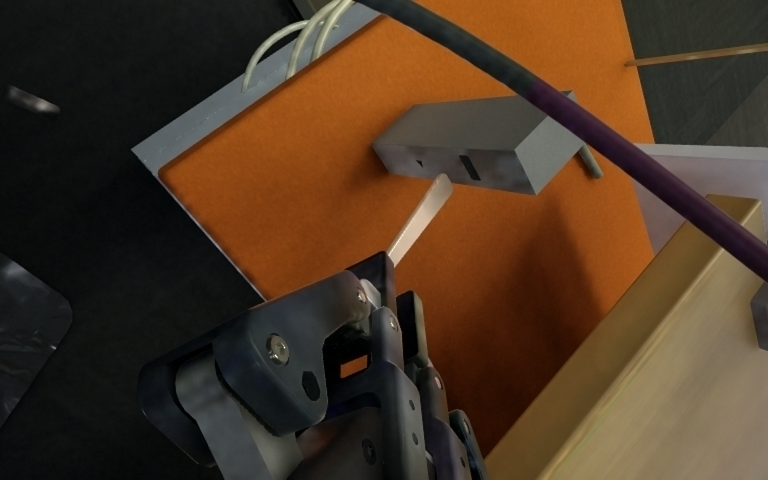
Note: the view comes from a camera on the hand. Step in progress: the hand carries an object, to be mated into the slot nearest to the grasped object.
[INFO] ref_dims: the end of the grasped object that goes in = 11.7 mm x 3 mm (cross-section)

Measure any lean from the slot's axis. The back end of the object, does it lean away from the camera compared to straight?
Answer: No
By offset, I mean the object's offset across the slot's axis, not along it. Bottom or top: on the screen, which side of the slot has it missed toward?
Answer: top
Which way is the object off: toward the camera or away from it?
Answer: Away from the camera, 3.0 mm.
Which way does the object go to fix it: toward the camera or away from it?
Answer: Toward the camera, 3.0 mm.
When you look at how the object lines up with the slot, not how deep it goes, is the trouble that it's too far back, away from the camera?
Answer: Yes
